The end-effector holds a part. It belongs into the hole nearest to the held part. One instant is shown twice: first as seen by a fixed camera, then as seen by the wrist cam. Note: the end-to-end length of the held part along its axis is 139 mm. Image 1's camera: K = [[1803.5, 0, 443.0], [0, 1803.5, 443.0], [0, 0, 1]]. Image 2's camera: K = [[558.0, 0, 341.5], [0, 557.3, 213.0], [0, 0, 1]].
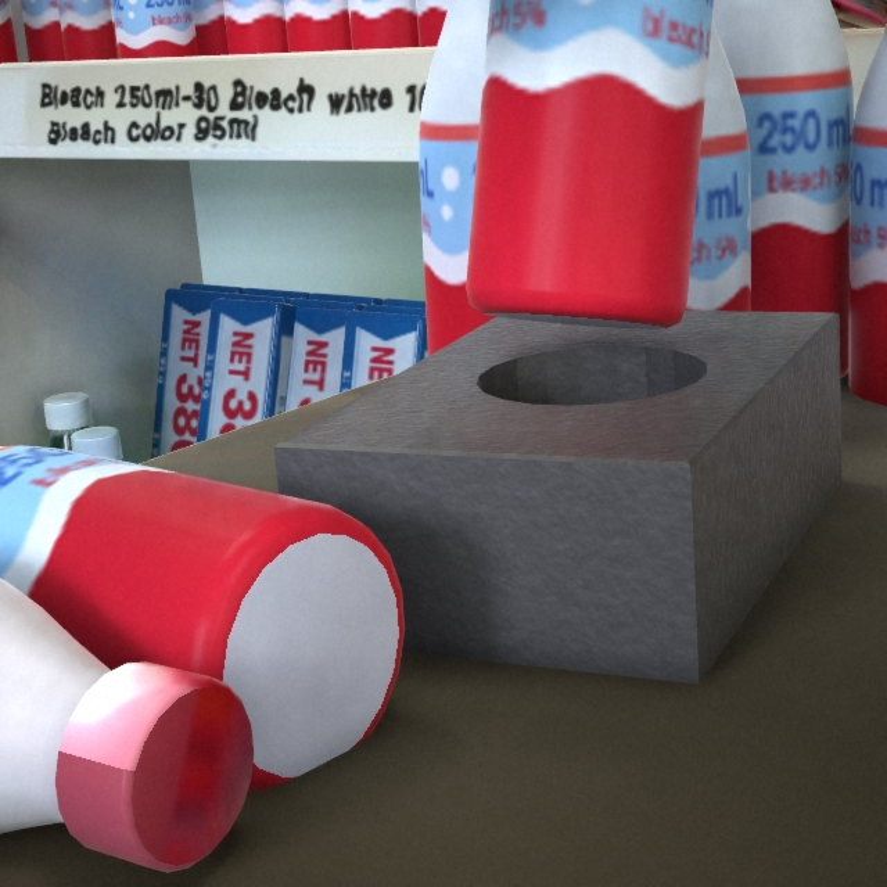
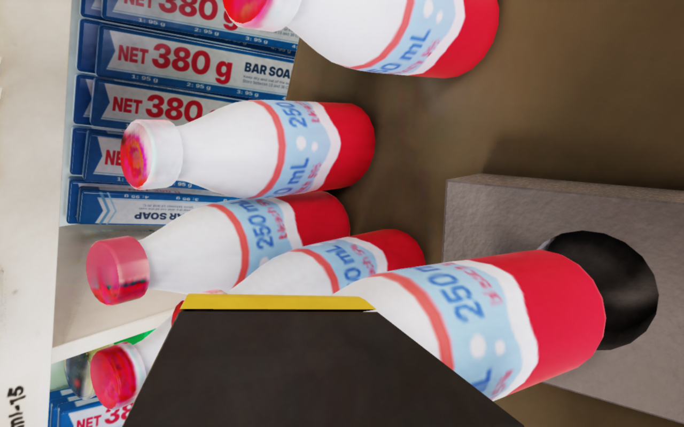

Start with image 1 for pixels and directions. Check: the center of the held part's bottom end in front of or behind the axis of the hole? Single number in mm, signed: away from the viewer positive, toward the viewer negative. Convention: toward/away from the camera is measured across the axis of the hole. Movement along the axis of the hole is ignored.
12.4
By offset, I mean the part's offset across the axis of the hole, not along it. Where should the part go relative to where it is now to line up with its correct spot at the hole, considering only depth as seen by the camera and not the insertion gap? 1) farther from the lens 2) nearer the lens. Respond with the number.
2
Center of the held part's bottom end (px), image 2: (548, 308)
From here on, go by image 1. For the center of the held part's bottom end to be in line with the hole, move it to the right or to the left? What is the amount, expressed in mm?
Right, 2.9 mm
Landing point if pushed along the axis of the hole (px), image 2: (555, 302)
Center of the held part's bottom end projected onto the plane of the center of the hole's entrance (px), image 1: (576, 360)
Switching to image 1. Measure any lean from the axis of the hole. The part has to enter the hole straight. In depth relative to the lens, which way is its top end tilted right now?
Away from the lens
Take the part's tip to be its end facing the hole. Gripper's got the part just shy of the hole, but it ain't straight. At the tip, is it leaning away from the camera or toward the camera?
Toward
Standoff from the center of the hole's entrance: 8.3 mm
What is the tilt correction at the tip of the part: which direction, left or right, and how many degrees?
Right, 8°
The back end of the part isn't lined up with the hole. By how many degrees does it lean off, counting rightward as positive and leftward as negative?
+8°
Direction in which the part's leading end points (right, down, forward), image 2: [0.79, -0.04, 0.61]
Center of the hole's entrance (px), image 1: (591, 373)
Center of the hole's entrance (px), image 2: (585, 291)
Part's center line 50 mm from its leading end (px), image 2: (461, 331)
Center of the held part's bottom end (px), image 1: (574, 321)
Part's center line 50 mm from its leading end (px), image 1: (595, 76)
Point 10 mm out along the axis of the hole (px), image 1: (588, 324)
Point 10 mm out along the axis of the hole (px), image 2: (579, 297)
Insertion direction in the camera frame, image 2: [0.59, -0.13, 0.80]
